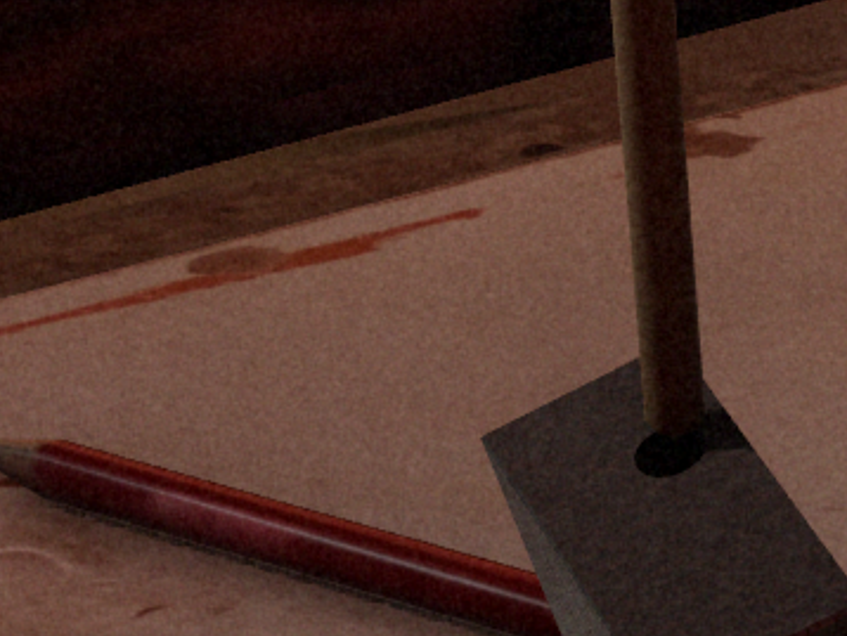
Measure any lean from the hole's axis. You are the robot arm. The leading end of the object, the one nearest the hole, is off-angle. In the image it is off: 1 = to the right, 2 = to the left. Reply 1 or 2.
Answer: 2
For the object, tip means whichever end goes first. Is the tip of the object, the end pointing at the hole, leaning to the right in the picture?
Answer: No
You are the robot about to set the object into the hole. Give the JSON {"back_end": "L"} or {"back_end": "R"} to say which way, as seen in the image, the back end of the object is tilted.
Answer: {"back_end": "R"}
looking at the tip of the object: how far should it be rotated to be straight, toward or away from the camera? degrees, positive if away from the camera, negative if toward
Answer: +4.7°
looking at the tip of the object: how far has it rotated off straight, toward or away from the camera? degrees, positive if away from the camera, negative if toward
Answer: -4.7°
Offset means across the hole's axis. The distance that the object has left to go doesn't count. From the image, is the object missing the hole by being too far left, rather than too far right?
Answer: No
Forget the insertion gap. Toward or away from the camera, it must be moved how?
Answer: Toward the camera
